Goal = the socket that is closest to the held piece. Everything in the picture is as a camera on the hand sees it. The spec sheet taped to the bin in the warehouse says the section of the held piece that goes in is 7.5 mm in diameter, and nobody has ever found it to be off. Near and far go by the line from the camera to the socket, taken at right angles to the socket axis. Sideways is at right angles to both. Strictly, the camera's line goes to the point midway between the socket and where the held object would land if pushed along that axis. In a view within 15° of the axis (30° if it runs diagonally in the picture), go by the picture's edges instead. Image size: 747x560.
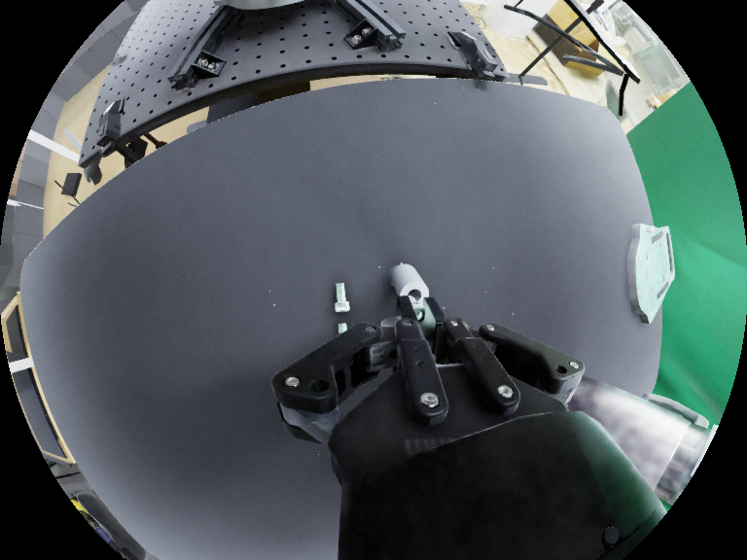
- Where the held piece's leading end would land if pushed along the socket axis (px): (408, 298)
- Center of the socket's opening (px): (414, 295)
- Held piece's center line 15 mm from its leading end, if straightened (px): (414, 311)
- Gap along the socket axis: 3 mm
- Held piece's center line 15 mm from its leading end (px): (414, 309)
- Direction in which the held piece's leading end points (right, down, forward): [-0.08, -0.32, 0.94]
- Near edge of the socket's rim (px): (411, 289)
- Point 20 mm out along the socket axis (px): (421, 309)
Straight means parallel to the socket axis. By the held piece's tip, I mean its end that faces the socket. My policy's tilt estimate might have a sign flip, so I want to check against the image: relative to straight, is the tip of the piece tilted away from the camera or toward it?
The tip is tilted away from the camera.
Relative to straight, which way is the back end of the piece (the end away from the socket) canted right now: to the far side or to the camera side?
Camera side
